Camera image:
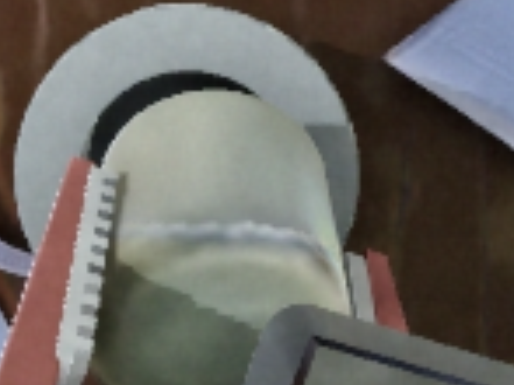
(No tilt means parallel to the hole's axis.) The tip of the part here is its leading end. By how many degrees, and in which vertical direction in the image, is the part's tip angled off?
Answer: 21° up
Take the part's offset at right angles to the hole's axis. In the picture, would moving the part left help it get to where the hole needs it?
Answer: Yes
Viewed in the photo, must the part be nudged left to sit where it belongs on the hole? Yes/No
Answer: Yes
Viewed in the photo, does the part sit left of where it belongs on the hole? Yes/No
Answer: No
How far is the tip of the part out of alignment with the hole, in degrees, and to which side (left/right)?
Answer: 2 degrees, right
